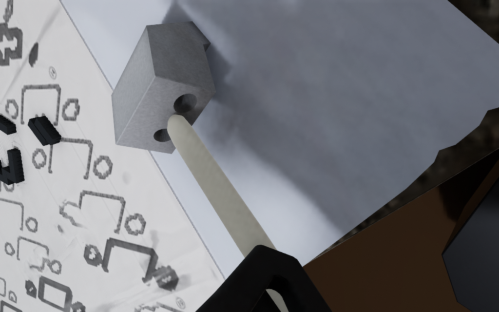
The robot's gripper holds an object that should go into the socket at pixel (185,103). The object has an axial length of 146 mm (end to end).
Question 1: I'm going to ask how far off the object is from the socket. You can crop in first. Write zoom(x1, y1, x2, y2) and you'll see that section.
zoom(100, 70, 270, 240)
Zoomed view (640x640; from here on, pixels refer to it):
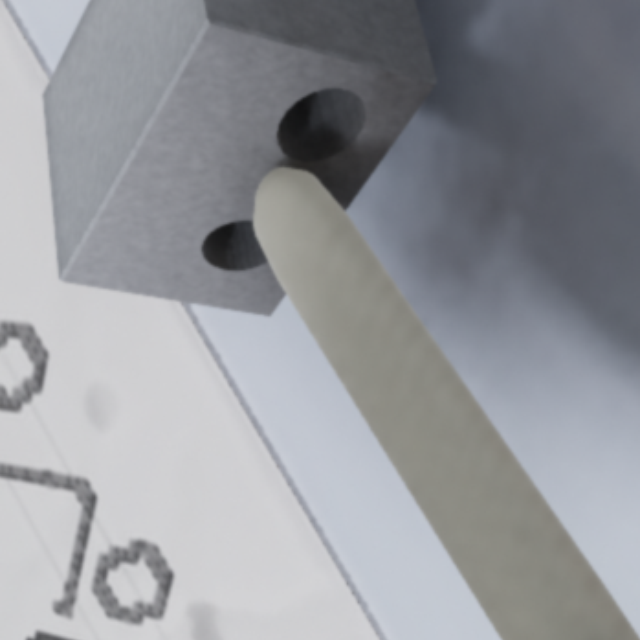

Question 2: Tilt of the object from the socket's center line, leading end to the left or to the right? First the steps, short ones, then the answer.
Leading end at (275, 191)
50 mm back along its center line: (449, 452)
If it were straight, that would be at (342, 545)
The difference has a component of 121.7 px to the right
At about 9.61 px/mm, that's 121.7 / 9.61 = 12.7 mm
Its tail end leans asin(12.7 / 50) = 15° that way, so its leading end points to the left
Answer: Left

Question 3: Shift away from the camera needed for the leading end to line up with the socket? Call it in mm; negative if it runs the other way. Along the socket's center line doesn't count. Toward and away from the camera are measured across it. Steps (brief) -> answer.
Leading end at (275, 191), socket at (321, 125)
Gap along the axis ≈ 2.1 mm
Pushed straight in, it lands at (273, 178)
Its miss has a component of 43.1 px further from the camera
Scale that way ≈ 5.51 px/mm
Offset = 43.1 / 5.51 = 7.8 mm
Answer: -7.8

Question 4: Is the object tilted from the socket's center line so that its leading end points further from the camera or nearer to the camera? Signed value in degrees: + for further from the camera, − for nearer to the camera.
12
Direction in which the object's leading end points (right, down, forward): [-0.47, -0.59, 0.65]
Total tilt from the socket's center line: 19°
